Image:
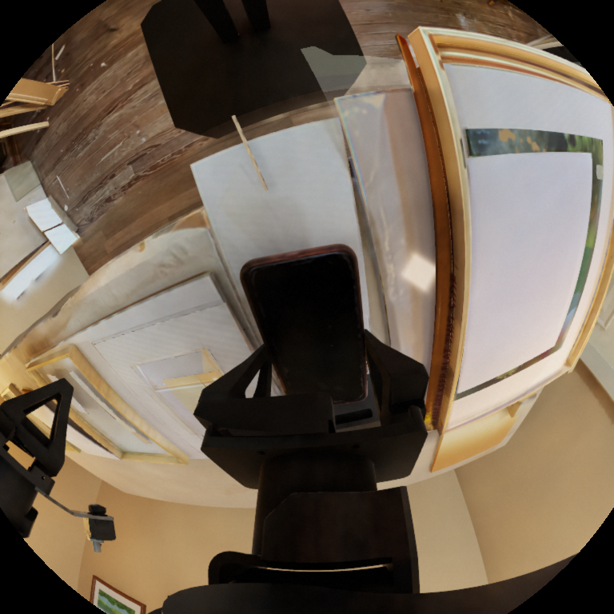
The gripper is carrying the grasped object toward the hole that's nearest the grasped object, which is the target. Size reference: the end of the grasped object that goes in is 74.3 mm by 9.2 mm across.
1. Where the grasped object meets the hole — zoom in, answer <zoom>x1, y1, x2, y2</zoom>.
<zoom>180, 180, 430, 430</zoom>
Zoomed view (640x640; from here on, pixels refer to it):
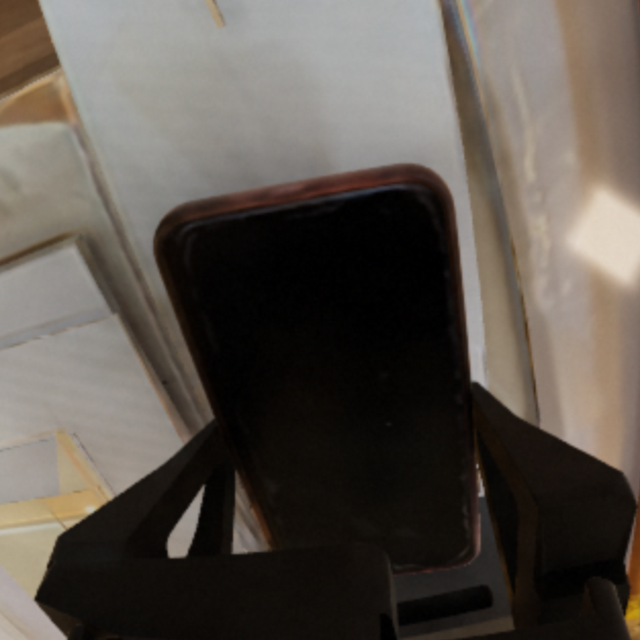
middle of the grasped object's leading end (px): [381, 570]
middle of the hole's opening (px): [395, 614]
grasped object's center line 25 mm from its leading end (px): [372, 530]
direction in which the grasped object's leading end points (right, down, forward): [0.20, 0.82, 0.54]
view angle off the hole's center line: 31.5 degrees
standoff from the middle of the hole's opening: 20.1 mm
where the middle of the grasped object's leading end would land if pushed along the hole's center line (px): [392, 596]
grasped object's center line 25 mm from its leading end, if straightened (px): [366, 531]
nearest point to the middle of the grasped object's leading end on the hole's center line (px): [385, 589]
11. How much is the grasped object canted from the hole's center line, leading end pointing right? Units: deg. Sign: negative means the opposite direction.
-4.5
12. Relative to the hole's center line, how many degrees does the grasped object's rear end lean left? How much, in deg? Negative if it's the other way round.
-4.5
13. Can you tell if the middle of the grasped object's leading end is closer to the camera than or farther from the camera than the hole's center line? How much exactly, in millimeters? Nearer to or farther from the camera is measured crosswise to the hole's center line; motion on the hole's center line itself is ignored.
8.7 mm farther
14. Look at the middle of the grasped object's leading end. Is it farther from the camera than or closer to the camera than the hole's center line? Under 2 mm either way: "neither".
farther
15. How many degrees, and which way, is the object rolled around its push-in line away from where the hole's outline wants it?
3.0° clockwise.
